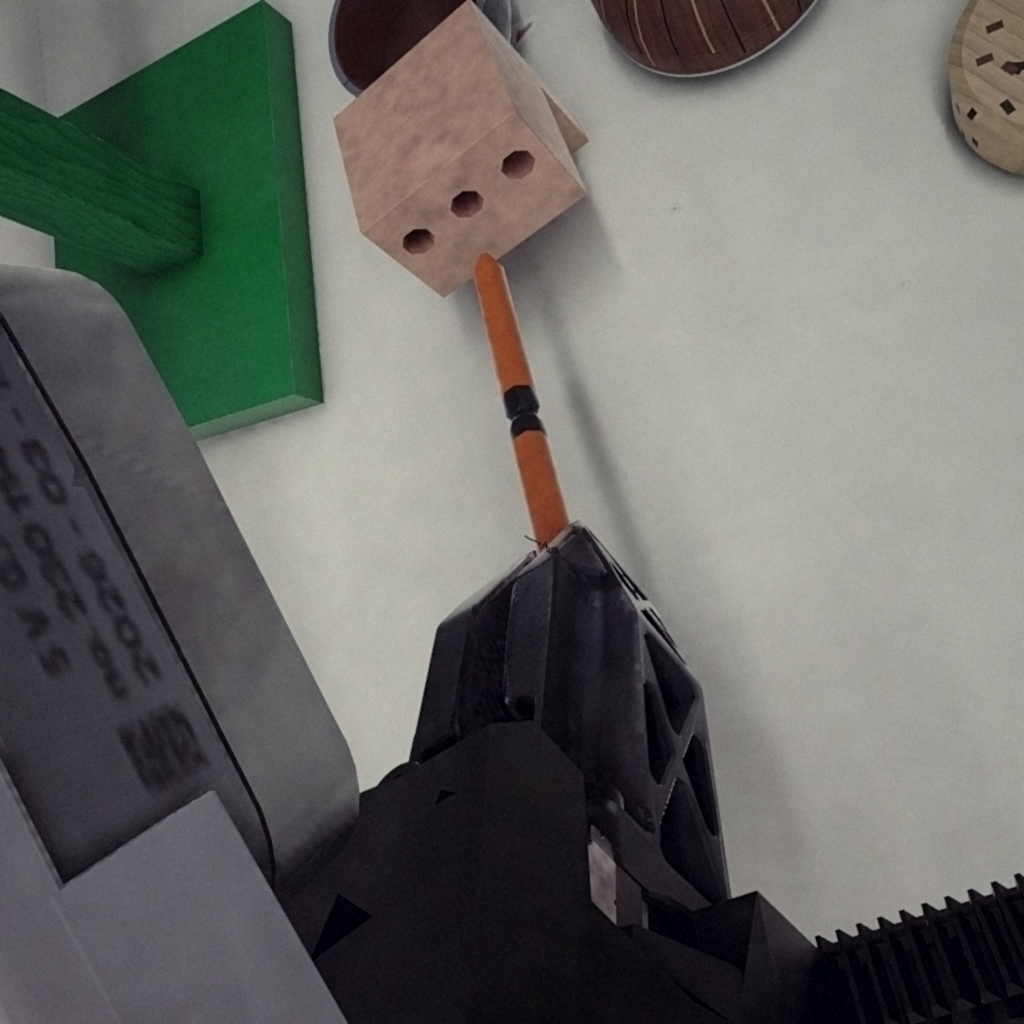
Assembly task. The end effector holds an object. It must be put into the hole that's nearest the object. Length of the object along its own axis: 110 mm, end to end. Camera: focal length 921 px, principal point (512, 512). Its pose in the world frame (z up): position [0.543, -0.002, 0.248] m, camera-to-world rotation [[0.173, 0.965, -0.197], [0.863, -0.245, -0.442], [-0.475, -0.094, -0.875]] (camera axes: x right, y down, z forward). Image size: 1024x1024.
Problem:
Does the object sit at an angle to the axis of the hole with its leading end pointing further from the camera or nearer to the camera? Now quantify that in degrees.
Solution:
10° further
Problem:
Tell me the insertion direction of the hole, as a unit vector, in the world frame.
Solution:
[-0.94, -0.23, -0.24]
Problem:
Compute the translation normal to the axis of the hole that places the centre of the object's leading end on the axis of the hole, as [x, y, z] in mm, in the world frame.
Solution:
[0.1, -0.1, -0.2]
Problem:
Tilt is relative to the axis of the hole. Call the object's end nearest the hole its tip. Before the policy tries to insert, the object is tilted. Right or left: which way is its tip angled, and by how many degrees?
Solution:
Right, 3 degrees
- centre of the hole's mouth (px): (467, 204)
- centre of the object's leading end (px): (484, 257)
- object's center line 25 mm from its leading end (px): (501, 323)
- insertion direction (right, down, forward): [-0.25, -0.83, 0.50]
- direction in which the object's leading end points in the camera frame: [-0.16, -0.75, 0.64]
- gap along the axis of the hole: 19 mm
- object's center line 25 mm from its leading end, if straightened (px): (511, 336)
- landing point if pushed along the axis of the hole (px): (467, 203)
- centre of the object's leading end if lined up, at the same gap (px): (485, 258)
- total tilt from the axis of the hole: 10°
